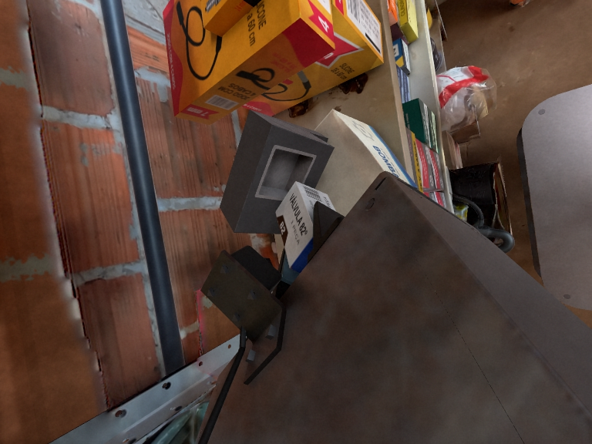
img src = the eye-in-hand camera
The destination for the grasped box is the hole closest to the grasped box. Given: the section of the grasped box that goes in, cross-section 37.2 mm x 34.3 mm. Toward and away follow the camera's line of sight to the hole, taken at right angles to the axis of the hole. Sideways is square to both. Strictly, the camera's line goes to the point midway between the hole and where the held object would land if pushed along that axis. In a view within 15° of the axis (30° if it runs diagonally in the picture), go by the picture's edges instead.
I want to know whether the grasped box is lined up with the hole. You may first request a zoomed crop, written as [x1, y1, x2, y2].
[240, 120, 390, 270]
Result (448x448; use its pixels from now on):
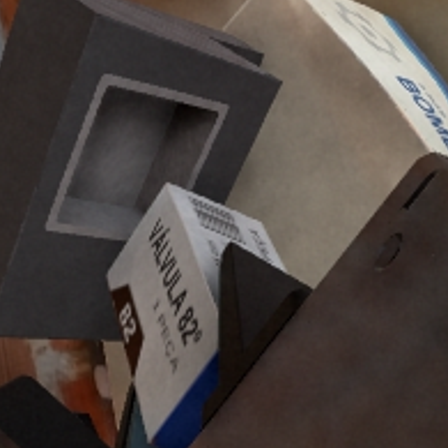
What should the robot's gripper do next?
Swing the grasped box's back end 14° toward the top of the picture and 15° to the far side, pivoting on its leading end. Turn it 6° counterclockwise, as seen from its back end. Shift the grasped box 8.3 mm toward the top of the picture and 27.8 mm to the near side. Then guide it straight in.
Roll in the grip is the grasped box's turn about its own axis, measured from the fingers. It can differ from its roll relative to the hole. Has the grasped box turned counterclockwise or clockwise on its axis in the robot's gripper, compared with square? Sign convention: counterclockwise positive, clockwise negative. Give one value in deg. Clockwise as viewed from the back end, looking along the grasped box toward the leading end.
-1
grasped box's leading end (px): (183, 248)
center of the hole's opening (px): (138, 166)
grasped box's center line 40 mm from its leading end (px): (213, 331)
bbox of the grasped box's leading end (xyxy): [104, 176, 262, 312]
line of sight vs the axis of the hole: 39°
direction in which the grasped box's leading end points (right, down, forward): [-0.18, -0.59, 0.79]
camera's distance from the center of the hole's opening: 20.8 cm
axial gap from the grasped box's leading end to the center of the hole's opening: 7.9 mm
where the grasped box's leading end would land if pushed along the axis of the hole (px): (170, 235)
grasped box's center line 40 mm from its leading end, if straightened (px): (260, 325)
